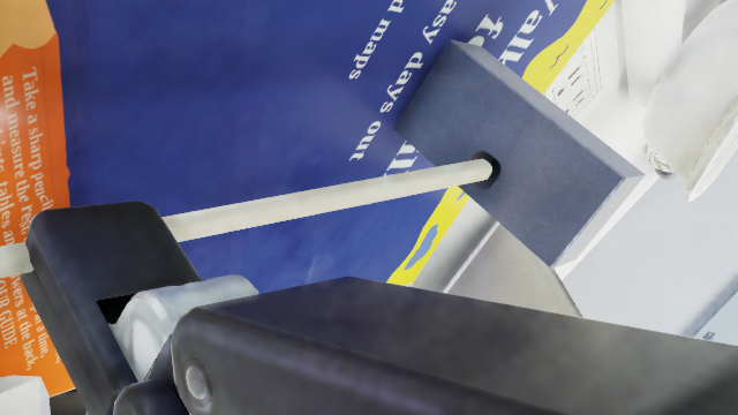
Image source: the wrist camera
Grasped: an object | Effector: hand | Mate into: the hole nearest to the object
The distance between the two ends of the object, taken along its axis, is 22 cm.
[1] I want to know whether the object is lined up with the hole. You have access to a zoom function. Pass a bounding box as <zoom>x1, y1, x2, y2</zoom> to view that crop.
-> <zoom>420, 90, 540, 210</zoom>
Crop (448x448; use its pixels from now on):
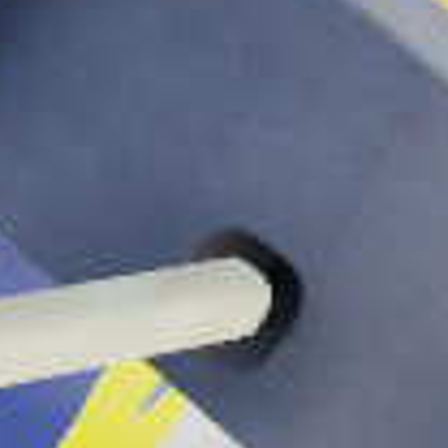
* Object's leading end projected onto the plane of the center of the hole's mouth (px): [284, 292]
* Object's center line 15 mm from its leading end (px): [120, 319]
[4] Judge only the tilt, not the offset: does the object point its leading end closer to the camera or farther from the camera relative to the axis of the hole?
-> Closer
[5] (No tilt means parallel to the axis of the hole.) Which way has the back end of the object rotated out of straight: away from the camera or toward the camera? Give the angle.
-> Away from the camera, 10°
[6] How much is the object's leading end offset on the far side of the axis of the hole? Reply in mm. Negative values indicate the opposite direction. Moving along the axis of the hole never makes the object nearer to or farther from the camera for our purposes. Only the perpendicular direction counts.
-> -4.1
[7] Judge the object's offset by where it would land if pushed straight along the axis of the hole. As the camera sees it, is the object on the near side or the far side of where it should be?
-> the near side
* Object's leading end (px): [240, 296]
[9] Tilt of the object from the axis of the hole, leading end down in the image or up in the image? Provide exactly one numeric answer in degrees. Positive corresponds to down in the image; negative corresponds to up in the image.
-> -3
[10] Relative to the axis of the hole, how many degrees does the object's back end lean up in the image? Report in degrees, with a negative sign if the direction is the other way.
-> -3
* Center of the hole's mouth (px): [235, 299]
